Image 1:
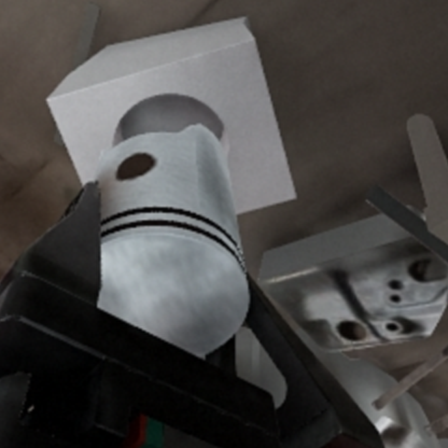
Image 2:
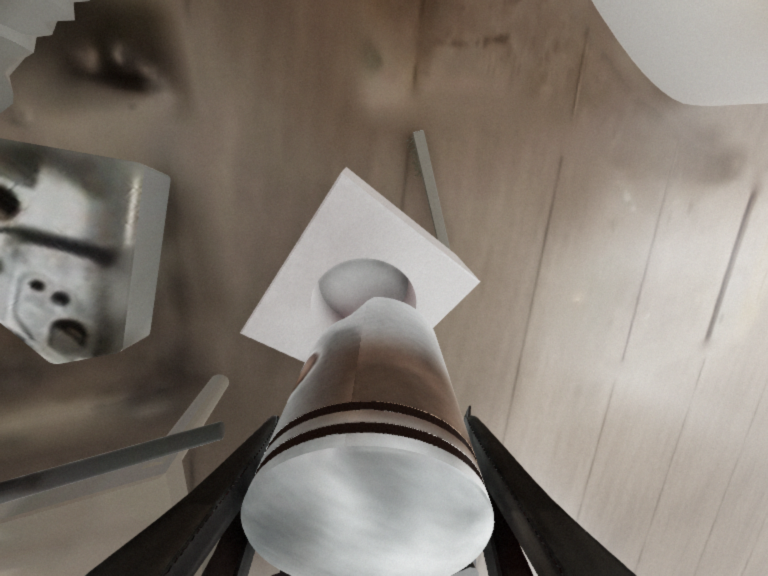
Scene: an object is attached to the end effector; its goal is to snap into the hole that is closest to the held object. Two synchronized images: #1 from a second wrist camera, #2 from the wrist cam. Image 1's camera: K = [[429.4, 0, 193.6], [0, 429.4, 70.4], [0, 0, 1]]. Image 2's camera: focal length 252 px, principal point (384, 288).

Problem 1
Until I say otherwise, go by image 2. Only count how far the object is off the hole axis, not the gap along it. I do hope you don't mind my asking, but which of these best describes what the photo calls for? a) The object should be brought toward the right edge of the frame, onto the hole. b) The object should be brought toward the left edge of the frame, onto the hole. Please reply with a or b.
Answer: b
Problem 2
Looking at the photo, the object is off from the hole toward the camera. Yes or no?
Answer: No
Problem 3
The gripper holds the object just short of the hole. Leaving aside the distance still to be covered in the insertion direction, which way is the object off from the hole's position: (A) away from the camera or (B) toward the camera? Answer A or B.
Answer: A
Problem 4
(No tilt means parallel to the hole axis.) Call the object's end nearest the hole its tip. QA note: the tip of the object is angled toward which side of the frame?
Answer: Right
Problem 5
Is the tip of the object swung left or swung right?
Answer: It's swung right.
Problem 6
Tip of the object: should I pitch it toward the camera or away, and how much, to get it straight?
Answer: Toward, 6°
